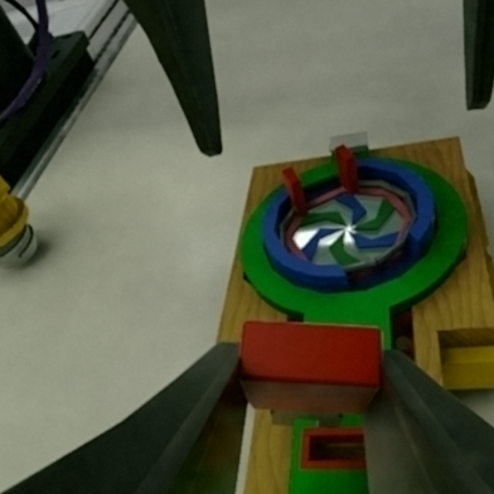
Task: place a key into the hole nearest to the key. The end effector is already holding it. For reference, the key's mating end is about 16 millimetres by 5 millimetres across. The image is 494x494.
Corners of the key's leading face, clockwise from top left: (277, 411), (334, 415), (333, 428), (276, 425)
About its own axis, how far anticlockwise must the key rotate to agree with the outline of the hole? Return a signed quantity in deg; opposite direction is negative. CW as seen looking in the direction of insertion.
0
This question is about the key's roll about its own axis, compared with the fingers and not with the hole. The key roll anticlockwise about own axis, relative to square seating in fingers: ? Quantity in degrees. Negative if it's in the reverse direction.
0
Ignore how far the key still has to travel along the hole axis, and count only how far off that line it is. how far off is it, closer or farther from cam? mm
farther, 5.5 mm
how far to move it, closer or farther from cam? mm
closer, 5.5 mm
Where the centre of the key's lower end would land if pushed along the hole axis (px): (314, 439)
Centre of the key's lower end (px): (305, 420)
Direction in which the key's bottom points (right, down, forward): [0.01, 0.38, 0.92]
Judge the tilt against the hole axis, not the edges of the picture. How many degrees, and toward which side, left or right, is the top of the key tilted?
7 degrees, right
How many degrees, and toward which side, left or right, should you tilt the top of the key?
7 degrees, left
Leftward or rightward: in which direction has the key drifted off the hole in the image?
Leftward
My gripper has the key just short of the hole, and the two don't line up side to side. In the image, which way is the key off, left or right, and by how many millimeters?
Left, 6.2 mm
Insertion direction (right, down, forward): [0.22, 0.58, 0.78]
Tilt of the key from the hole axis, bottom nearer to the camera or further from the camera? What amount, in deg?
Further, 18 deg
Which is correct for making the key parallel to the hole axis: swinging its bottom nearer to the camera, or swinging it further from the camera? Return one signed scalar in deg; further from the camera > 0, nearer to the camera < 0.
-18
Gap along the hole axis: 12.1 mm
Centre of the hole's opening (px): (342, 447)
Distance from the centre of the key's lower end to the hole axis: 8.3 mm
